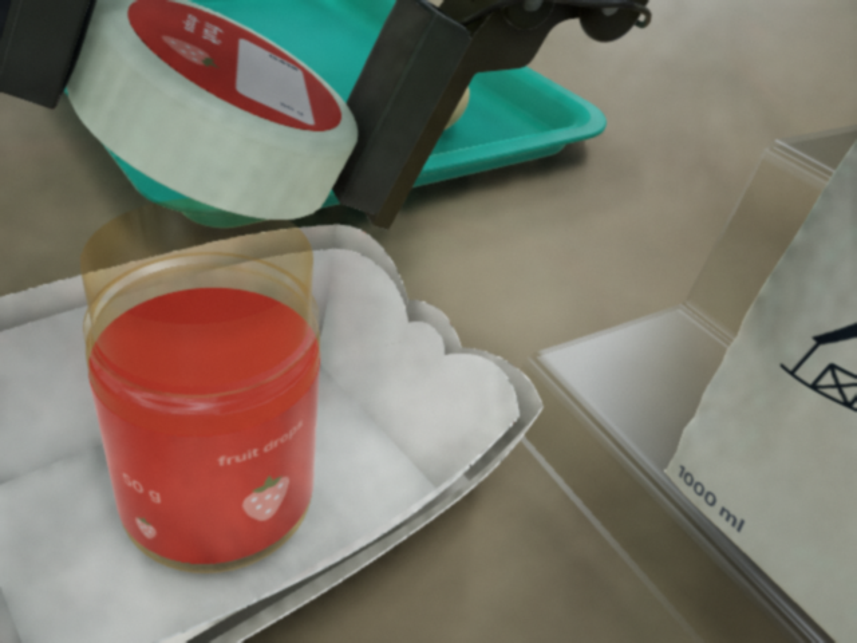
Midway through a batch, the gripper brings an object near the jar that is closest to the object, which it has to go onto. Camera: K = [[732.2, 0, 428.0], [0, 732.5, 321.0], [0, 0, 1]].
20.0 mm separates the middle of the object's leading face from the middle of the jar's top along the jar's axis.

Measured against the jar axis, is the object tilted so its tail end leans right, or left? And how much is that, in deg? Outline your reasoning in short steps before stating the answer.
Leading end at (206, 137)
10 mm back along its center line: (225, 97)
If it were straight, that would be at (203, 92)
The difference has a component of 21.4 px right
At about 5.11 px/mm, that's 21.4 / 5.11 = 4.2 mm
Its tail end leans asin(4.2 / 10) = 25° that way, so its leading end points left
=> right, 25°
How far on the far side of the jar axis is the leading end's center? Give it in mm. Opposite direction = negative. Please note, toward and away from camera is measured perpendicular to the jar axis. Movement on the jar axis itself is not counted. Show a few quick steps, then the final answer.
Leading end at (206, 137), jar at (201, 253)
Gap along the axis ≈ 20.0 mm
Pushed straight on, it lands at (212, 219)
Its miss has a component of 33.3 px farther from the camera
Scale that way ≈ 2.48 px/mm
Offset = 33.3 / 2.48 = 13.4 mm
=> 13.4
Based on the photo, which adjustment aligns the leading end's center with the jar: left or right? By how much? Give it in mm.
left, 3.0 mm
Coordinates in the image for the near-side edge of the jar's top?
(205, 324)
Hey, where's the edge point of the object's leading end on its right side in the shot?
(323, 183)
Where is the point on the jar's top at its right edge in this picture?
(313, 248)
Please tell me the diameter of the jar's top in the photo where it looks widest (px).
234 px
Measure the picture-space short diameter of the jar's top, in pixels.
126 px
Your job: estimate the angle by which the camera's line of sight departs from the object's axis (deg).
66°
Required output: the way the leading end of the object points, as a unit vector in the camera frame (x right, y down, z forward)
[-0.52, 0.72, 0.46]
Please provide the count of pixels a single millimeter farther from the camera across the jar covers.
2.6
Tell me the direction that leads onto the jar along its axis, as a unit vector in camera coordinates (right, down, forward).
[-0.12, 0.77, 0.62]
